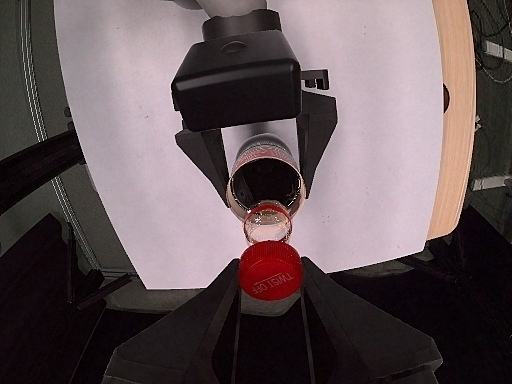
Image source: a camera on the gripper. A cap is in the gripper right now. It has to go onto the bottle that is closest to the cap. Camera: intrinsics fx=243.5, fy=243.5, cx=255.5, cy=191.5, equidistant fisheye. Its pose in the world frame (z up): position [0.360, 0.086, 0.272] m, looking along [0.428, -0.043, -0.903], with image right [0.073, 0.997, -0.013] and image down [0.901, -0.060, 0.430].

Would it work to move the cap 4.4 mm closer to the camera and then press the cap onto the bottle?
Not yet. That move goes the wrong way. Move the cap 4.4 mm farther from the camera. Then guide it straight on.
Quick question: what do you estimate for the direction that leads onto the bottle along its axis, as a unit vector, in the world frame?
[0.00, 0.00, -1.00]
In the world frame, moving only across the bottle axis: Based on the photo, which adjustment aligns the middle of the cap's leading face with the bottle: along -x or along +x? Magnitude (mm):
+x, 4.4 mm
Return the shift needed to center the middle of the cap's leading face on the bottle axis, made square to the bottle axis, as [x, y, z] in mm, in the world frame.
[4.4, -0.4, 0.0]
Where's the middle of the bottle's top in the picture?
(268, 240)
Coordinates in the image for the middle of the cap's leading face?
(270, 263)
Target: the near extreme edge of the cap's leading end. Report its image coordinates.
(269, 239)
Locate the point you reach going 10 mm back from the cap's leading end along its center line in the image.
(270, 278)
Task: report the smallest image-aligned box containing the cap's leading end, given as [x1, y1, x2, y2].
[239, 239, 300, 284]
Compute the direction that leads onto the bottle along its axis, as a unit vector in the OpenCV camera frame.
[0.01, -0.43, 0.90]
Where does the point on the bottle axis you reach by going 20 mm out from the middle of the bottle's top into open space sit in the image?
(269, 264)
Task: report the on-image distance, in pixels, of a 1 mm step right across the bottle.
1.7
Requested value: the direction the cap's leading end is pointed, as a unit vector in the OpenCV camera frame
[0.02, -0.43, 0.90]
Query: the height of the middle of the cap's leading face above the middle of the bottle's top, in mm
24.7 mm
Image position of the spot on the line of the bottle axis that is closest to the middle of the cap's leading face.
(269, 270)
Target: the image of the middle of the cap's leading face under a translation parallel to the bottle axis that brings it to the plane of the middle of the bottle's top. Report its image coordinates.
(268, 234)
